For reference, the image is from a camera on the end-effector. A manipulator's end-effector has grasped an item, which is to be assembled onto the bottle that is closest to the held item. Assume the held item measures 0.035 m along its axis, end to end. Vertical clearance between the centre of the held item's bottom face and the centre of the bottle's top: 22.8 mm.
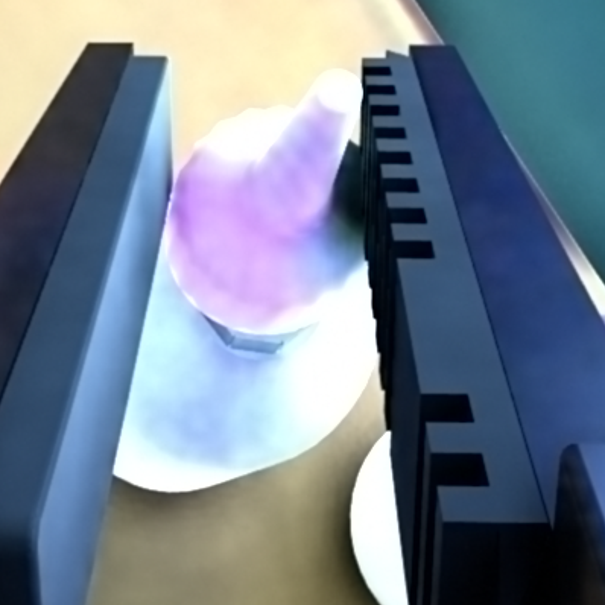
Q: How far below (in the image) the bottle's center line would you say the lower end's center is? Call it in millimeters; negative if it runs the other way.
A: 1.6
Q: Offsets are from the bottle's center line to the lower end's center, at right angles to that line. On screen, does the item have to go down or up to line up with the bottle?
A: Up
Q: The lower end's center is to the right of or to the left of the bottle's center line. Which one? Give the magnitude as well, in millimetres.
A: 2.6 mm left
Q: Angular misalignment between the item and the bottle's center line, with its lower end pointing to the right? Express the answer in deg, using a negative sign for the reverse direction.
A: -1
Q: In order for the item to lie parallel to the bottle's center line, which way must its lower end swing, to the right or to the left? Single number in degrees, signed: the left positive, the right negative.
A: -1
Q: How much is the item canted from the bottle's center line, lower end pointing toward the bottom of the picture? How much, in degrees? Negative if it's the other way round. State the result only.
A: -1
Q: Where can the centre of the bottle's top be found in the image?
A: (264, 281)
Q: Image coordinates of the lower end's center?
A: (261, 237)
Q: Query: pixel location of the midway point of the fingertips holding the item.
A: (270, 121)
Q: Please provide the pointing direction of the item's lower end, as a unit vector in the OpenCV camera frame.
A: [-0.12, 0.39, 0.91]
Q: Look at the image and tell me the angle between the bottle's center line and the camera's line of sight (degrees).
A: 14
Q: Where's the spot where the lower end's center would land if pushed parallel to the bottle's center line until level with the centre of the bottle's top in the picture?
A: (238, 296)
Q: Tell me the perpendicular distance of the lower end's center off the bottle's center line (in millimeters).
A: 3.1
